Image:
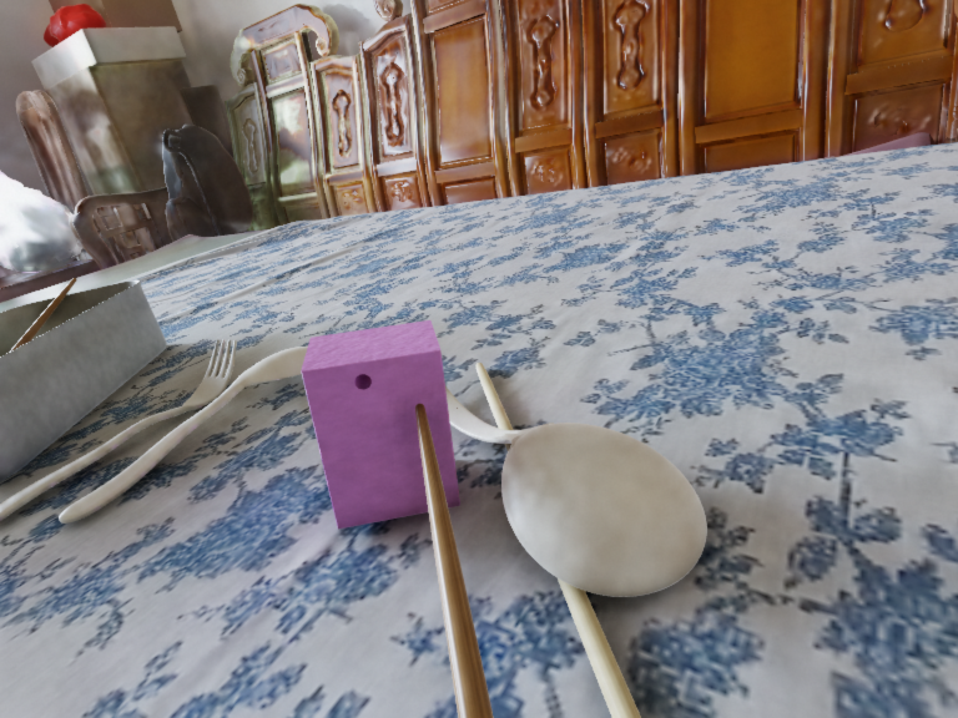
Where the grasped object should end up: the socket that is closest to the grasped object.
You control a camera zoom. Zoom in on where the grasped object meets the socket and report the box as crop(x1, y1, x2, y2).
crop(310, 320, 510, 520)
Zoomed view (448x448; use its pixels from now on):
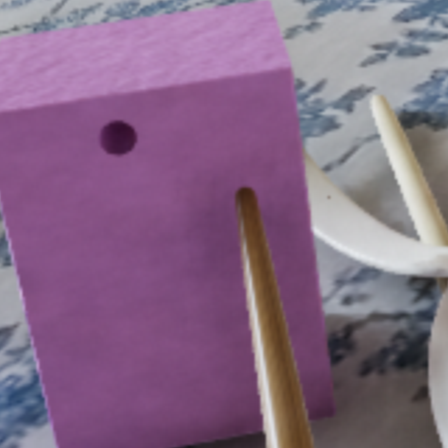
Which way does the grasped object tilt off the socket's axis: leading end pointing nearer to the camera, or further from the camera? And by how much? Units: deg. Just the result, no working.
8.7 deg nearer
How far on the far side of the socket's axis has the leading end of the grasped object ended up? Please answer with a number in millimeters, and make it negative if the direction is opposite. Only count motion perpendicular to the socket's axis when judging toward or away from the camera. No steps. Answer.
9
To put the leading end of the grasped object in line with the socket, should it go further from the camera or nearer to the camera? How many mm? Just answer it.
9 mm nearer
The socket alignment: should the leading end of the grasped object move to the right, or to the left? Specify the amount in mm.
17 mm left
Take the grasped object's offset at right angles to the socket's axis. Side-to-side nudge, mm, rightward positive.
-17 mm
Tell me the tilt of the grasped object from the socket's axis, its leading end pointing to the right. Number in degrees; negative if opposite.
-0.6
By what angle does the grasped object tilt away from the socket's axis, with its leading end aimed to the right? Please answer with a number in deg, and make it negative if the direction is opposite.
-0.6
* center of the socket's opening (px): (117, 138)
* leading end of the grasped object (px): (244, 193)
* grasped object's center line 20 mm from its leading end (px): (261, 282)
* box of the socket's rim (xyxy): [98, 121, 136, 155]
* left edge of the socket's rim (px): (98, 140)
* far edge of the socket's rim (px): (119, 155)
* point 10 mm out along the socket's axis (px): (117, 168)
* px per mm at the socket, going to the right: 7.4
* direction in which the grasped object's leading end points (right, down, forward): [-0.19, -0.50, 0.85]
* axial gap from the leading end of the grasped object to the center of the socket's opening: 3 mm
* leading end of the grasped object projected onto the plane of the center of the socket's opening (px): (242, 183)
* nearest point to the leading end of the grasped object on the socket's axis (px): (117, 147)
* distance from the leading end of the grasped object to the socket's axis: 19 mm
